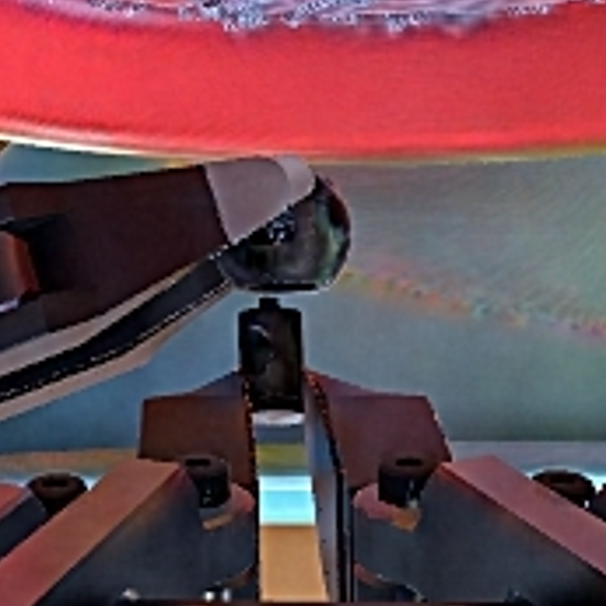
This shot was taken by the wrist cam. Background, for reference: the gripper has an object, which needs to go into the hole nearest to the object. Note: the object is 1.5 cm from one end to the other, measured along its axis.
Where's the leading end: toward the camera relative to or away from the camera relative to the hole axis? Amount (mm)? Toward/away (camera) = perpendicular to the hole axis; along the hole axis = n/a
Hard to tell from this view: somewhere between 5.0 mm toward and 8.0 mm away. A closer look or another angle would help.
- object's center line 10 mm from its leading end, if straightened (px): (271, 377)
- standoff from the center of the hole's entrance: 1.0 mm
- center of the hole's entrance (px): (282, 287)
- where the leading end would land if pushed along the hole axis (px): (268, 290)
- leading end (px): (269, 298)
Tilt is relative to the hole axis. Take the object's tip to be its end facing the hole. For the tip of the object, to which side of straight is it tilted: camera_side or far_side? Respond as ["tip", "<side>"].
["tip", "far_side"]
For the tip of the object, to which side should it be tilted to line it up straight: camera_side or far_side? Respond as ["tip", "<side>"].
["tip", "camera_side"]
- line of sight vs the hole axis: 82.0°
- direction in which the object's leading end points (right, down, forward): [0.00, -0.92, 0.40]
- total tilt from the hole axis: 6.8°
